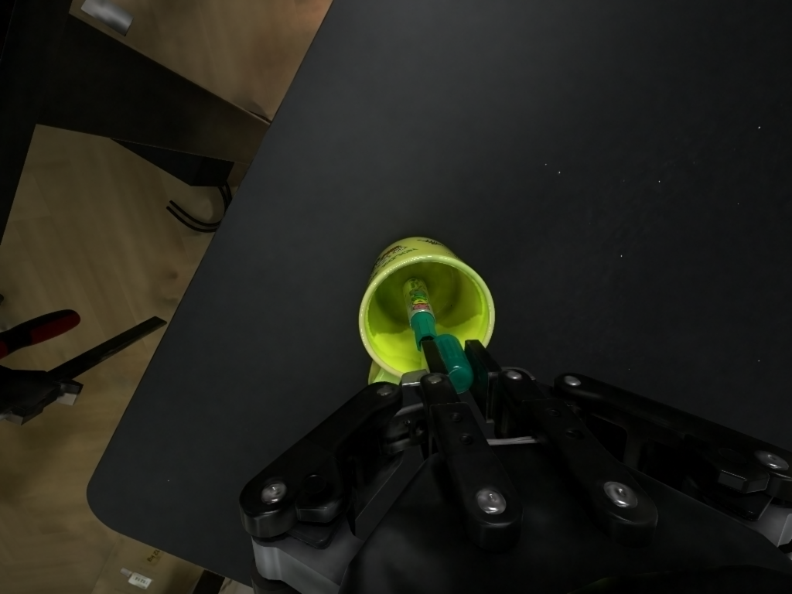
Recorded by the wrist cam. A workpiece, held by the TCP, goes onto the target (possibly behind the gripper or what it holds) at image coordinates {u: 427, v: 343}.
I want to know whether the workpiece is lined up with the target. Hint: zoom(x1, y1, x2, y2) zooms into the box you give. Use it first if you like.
zoom(380, 320, 480, 420)
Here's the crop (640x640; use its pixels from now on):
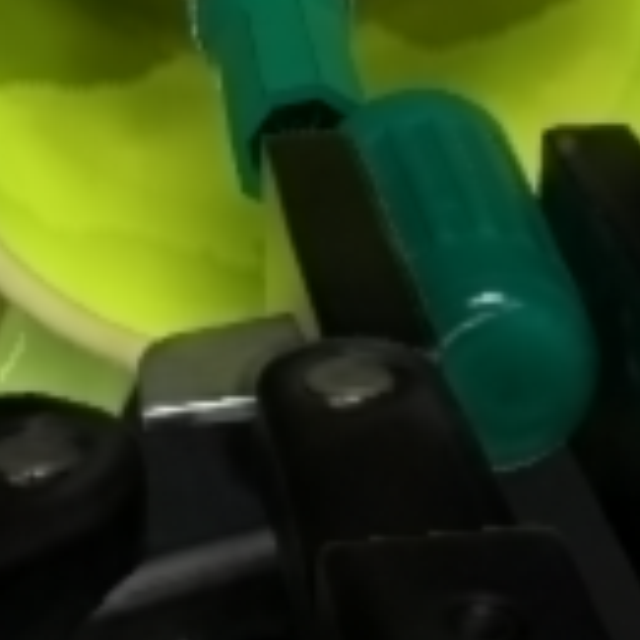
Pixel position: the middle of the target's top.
(305, 152)
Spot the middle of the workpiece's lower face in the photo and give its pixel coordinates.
(414, 185)
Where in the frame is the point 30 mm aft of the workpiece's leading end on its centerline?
(491, 369)
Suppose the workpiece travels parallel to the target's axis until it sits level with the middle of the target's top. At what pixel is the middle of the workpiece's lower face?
(401, 147)
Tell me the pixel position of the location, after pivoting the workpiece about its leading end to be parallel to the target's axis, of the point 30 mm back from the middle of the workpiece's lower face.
(480, 379)
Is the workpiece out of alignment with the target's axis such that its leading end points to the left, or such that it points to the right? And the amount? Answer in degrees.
Left, 2°
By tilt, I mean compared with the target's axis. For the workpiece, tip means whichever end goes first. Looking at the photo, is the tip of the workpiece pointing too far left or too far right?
It's pointing too far left.
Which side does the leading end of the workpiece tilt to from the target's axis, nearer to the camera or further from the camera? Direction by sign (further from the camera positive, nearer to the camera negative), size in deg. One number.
1
